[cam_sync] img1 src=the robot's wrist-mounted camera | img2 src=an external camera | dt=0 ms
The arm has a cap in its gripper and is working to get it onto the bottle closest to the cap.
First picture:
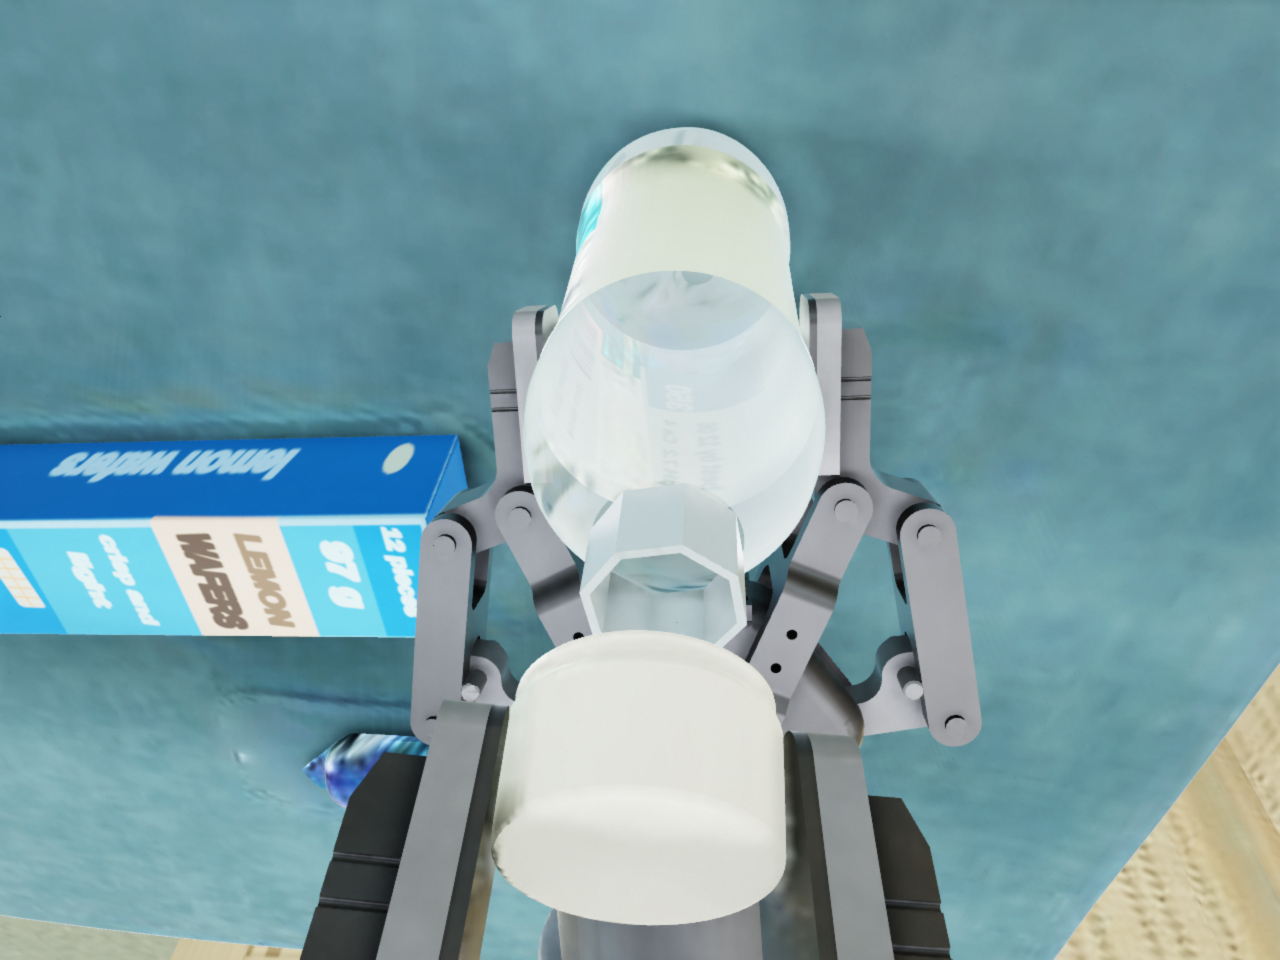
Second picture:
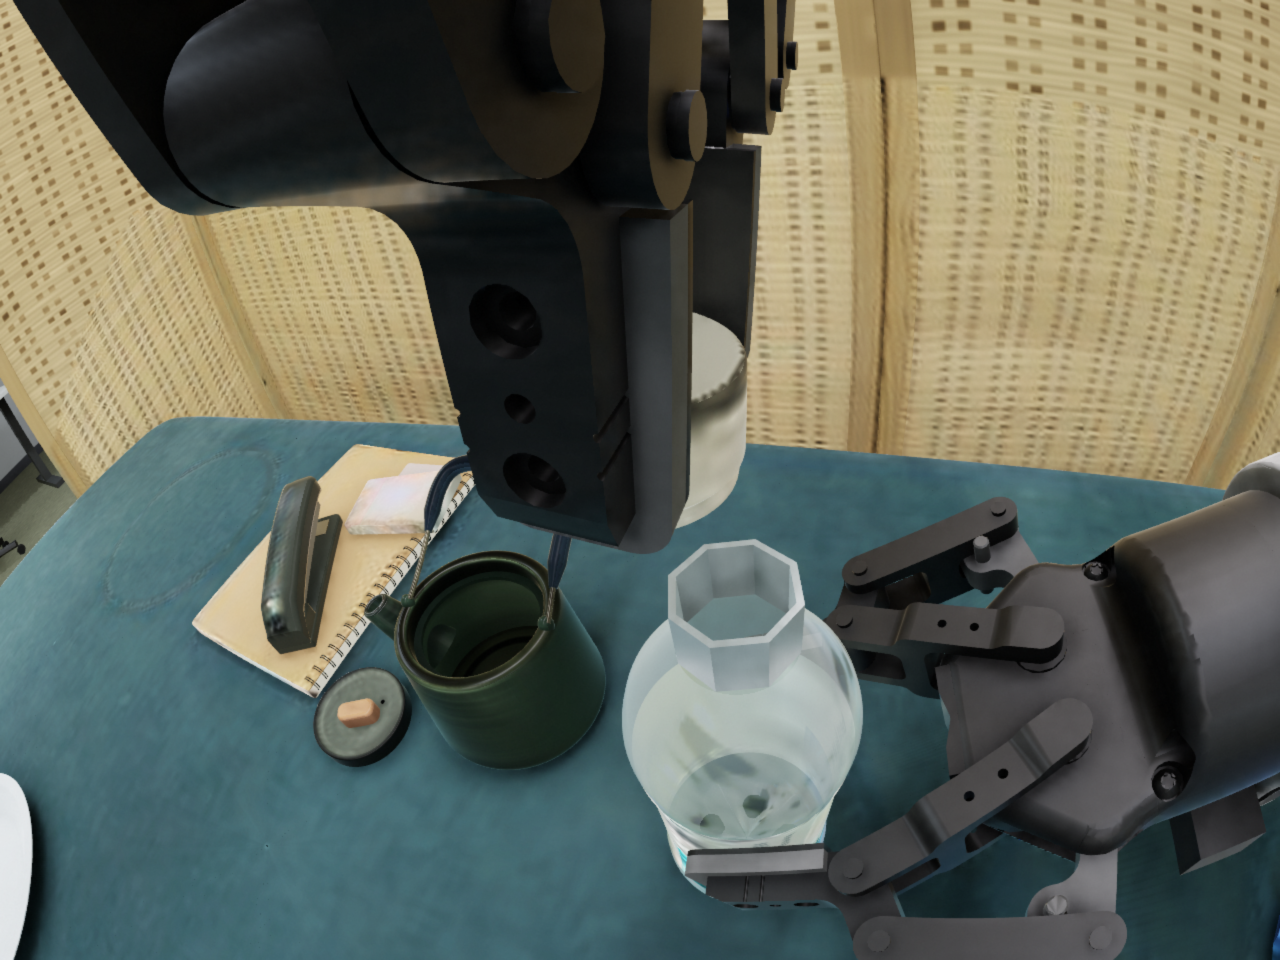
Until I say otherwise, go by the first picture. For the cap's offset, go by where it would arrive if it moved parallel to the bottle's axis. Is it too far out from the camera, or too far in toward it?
Too far in toward the camera, 12.5 mm.

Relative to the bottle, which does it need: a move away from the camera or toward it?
away

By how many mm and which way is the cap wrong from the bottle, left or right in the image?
1.7 mm left

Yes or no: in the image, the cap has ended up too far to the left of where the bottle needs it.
Yes

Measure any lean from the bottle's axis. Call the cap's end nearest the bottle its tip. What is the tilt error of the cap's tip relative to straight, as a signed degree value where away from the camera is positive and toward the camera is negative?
-7°
